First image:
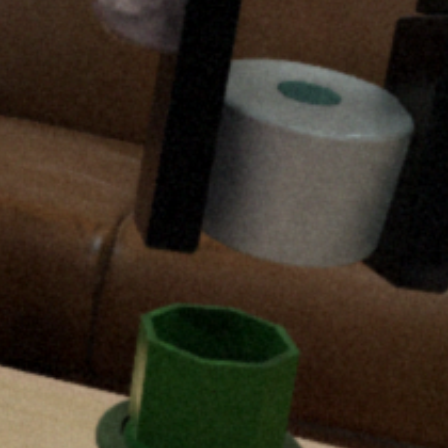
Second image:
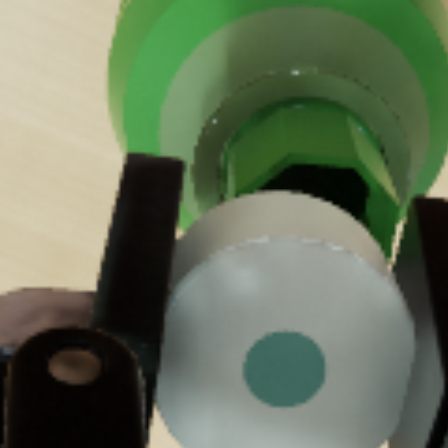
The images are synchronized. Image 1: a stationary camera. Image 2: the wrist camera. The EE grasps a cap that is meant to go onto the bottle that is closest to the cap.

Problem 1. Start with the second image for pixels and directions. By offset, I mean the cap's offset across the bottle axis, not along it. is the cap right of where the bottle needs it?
no
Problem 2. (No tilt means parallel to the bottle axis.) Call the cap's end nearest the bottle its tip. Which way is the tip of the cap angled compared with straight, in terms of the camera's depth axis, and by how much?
Away from the camera, 11°
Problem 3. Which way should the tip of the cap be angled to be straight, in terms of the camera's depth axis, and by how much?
Toward the camera, 11°
